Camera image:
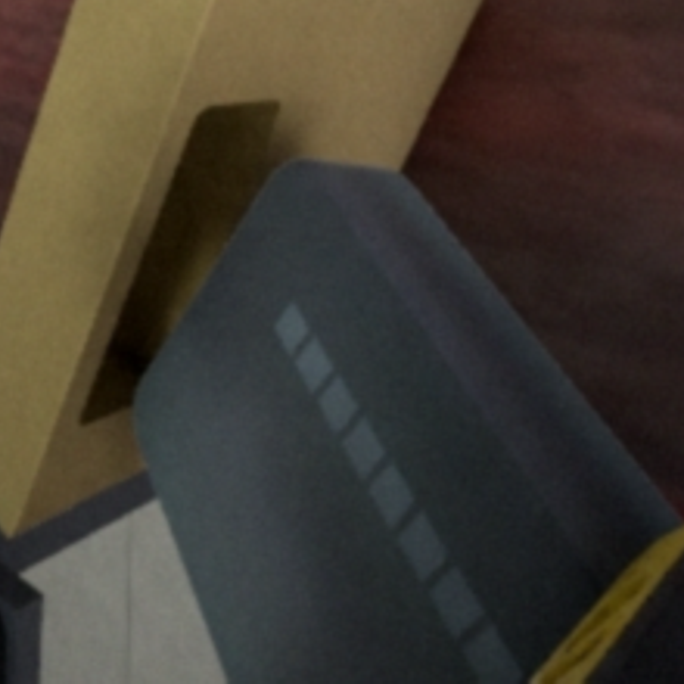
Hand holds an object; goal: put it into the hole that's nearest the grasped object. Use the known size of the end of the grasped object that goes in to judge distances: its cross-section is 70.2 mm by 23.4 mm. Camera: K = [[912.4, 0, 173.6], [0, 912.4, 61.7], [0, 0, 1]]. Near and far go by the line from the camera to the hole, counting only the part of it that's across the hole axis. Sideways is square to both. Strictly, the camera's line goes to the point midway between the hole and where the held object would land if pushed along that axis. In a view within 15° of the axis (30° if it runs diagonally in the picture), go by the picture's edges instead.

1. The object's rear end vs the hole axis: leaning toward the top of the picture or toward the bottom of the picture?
Down
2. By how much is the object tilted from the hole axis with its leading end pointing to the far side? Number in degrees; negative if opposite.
9
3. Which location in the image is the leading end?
(246, 283)
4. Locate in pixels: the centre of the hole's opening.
(178, 267)
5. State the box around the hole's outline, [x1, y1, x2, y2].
[75, 98, 284, 429]
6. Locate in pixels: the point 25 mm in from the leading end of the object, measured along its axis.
(309, 398)
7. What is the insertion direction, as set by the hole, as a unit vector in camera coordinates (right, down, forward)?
[-0.66, -0.46, 0.59]
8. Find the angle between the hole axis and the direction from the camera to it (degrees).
62
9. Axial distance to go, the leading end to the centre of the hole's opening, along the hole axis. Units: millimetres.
10.8 mm
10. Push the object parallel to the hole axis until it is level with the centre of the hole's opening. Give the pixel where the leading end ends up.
(206, 249)
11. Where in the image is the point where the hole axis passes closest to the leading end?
(217, 302)
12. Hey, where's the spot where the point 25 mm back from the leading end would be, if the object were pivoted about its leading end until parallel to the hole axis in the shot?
(350, 372)
